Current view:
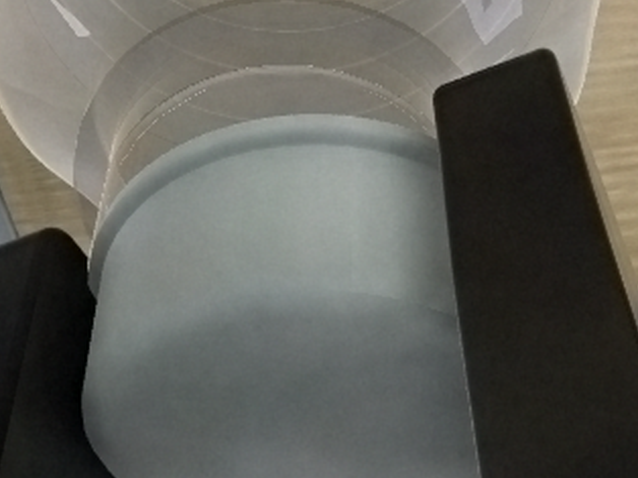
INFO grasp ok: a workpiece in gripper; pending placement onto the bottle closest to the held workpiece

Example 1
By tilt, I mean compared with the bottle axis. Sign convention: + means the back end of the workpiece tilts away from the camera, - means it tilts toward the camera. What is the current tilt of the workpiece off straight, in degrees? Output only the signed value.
+3

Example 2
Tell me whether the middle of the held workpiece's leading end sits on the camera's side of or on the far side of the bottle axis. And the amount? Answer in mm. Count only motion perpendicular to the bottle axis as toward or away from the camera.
far side, 0.1 mm
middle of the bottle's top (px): [286, 224]
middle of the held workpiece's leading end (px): [316, 293]
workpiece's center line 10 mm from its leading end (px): [316, 419]
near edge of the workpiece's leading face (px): [315, 111]
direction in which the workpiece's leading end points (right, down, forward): [-0.03, -0.58, 0.81]
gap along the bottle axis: 6.9 mm
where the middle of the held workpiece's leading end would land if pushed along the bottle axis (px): [314, 225]
